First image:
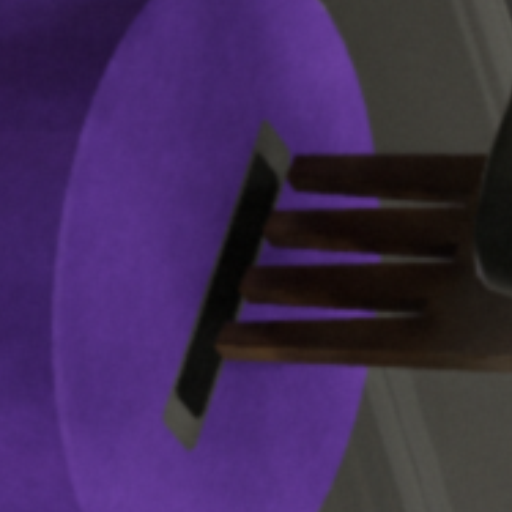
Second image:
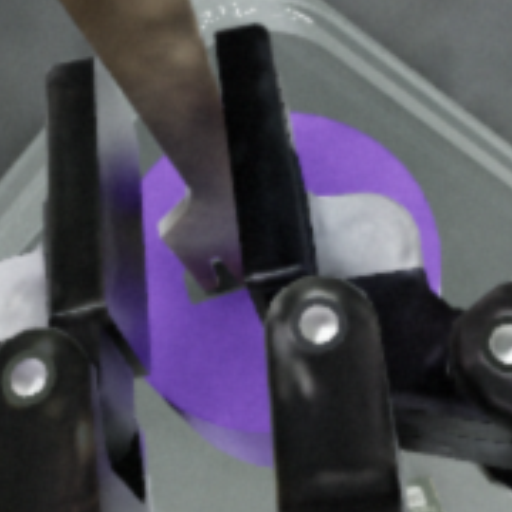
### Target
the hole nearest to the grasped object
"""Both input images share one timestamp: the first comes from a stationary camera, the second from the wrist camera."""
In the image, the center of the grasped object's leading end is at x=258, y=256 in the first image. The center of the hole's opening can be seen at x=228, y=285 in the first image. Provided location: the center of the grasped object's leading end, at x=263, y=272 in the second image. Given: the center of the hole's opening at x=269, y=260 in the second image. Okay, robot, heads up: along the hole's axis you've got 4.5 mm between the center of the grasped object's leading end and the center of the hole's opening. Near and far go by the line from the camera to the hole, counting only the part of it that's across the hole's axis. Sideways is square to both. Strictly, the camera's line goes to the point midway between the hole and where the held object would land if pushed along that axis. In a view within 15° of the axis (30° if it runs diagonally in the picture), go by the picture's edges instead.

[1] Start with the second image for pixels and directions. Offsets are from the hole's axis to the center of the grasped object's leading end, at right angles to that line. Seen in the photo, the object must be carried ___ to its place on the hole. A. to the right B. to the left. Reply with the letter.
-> A

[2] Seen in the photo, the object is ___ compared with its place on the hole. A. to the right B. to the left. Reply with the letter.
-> B

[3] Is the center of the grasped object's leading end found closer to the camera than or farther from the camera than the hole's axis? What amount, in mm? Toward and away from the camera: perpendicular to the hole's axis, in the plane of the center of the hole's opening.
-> 3.5 mm closer

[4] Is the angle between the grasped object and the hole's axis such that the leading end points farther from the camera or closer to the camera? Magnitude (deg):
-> 6.1° farther

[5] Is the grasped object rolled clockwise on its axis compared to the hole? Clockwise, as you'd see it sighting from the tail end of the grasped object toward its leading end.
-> Yes

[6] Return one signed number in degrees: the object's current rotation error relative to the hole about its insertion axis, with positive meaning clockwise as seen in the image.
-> 7.4
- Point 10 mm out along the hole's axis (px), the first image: x=314, y=293
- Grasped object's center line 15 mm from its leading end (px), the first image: x=382, y=259
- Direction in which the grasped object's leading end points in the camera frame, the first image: [-0.81, -0.05, 0.59]
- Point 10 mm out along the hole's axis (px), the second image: x=262, y=243
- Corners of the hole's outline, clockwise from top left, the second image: x=198, y=268, x=331, y=225, x=341, y=253, x=206, y=297
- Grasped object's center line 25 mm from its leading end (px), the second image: x=247, y=241
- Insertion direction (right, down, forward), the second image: [0.17, 0.43, 0.89]
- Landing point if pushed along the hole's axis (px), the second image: x=266, y=280
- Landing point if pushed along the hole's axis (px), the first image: x=219, y=253

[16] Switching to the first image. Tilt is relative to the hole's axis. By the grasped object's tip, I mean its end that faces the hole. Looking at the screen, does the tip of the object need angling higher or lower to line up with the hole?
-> Higher

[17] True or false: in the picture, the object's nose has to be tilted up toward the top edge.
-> True
